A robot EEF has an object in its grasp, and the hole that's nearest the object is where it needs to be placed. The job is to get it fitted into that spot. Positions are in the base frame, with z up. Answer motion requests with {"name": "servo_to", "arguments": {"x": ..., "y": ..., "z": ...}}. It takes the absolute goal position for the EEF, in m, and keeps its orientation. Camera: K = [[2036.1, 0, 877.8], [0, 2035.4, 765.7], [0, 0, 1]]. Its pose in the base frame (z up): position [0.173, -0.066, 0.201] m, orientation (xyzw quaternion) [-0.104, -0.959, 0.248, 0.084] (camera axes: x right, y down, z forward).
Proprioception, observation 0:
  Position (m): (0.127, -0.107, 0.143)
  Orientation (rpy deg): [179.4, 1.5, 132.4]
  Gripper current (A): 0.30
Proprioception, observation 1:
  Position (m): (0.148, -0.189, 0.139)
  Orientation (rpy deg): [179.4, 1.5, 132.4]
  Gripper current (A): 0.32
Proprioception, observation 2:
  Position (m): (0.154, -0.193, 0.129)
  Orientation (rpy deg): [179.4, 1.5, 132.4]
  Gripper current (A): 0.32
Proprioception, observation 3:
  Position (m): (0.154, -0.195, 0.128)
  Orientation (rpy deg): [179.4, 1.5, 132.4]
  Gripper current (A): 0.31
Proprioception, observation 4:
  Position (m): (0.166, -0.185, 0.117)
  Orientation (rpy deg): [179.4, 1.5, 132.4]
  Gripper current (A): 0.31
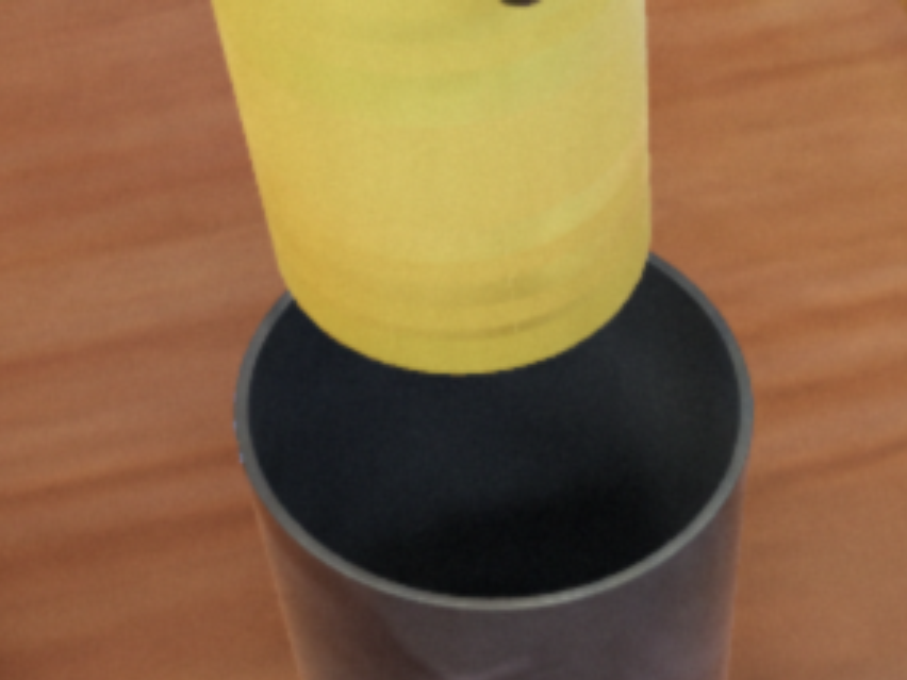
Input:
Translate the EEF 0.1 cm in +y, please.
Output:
{"name": "servo_to", "arguments": {"x": 0.166, "y": -0.184, "z": 0.117}}

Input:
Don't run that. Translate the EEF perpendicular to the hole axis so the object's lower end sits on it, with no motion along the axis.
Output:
{"name": "servo_to", "arguments": {"x": 0.165, "y": -0.181, "z": 0.117}}

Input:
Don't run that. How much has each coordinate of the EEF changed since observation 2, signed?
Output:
(0.012, 0.008, -0.012)
